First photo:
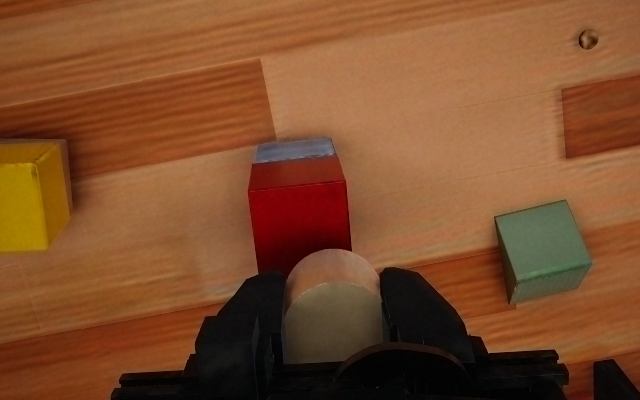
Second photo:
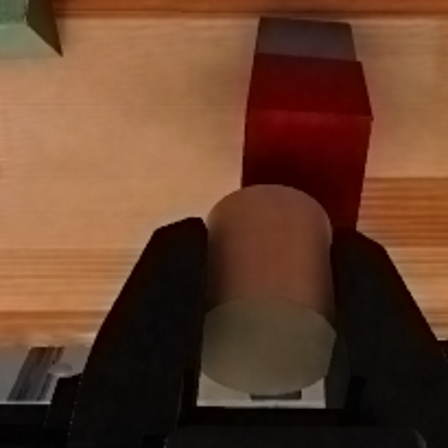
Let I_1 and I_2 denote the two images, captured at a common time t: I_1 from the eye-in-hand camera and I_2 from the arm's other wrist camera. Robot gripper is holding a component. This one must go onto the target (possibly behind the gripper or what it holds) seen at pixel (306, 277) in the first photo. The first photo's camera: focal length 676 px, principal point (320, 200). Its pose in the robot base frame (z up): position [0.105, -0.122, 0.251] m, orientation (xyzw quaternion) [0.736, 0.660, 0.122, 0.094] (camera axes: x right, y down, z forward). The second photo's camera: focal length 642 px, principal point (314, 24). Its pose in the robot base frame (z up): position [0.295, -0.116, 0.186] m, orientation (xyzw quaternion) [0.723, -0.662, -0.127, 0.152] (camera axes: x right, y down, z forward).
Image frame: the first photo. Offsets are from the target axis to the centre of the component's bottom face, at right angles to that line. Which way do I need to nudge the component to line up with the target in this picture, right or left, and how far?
Left, 7.2 mm
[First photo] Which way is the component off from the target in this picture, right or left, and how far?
Right, 7.2 mm
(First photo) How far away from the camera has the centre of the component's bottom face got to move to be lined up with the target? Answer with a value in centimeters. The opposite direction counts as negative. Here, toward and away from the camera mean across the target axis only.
-0.32
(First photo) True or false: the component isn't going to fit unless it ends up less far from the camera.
True
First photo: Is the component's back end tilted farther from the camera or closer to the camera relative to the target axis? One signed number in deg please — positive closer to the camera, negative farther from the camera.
5
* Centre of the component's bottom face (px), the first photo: (332, 294)
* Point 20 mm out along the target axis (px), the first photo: (309, 306)
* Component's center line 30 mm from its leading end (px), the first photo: (341, 334)
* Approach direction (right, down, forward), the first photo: [-0.06, -0.30, 0.95]
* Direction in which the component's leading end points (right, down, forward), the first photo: [-0.06, -0.21, 0.98]
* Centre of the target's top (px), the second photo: (298, 219)
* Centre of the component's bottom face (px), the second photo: (268, 229)
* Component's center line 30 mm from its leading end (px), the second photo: (257, 348)
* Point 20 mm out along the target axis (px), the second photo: (297, 280)
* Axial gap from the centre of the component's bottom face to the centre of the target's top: 0.80 cm
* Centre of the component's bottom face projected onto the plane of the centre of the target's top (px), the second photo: (269, 207)
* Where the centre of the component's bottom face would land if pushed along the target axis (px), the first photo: (330, 283)
